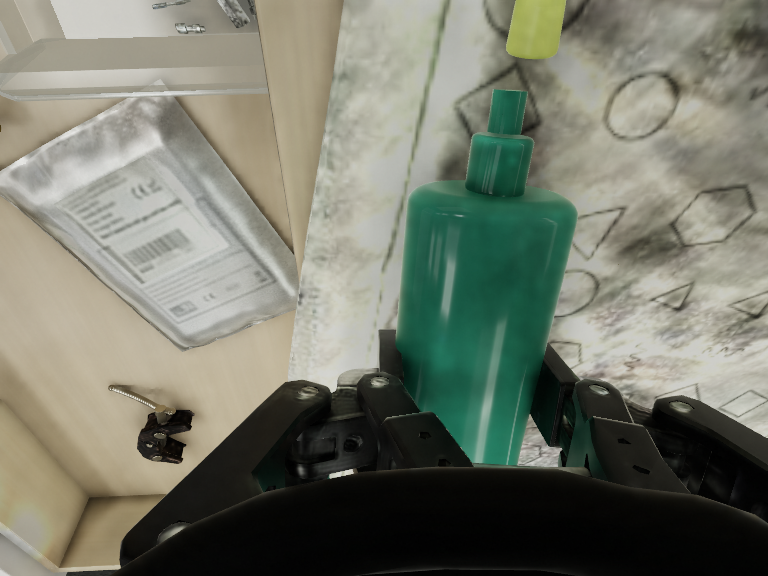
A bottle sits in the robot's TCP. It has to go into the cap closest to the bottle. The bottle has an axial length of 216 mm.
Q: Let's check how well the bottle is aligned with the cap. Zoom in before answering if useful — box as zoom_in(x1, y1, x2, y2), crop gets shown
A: zoom_in(440, 20, 610, 190)
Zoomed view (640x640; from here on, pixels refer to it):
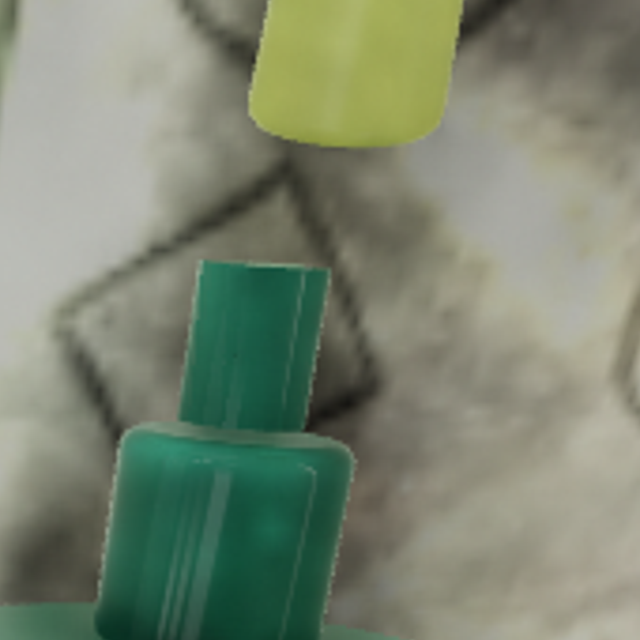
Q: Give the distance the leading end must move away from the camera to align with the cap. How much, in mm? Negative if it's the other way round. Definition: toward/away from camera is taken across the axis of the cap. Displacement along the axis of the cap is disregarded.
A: 0
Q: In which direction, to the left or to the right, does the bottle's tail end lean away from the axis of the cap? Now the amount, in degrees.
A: Right, 1°
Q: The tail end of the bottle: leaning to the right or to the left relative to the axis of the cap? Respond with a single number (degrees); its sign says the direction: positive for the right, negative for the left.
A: 1
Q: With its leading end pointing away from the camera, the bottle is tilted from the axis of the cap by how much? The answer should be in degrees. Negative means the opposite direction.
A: 16
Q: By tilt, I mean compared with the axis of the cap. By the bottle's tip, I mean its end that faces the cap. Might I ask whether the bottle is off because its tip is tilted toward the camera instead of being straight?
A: No
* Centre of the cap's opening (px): [341, 124]
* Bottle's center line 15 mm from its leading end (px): [228, 496]
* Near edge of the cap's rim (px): [339, 145]
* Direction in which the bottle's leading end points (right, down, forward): [0.06, -0.90, -0.43]
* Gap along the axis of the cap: 9 mm
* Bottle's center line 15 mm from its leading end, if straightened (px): [228, 479]
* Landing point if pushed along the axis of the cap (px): [289, 120]
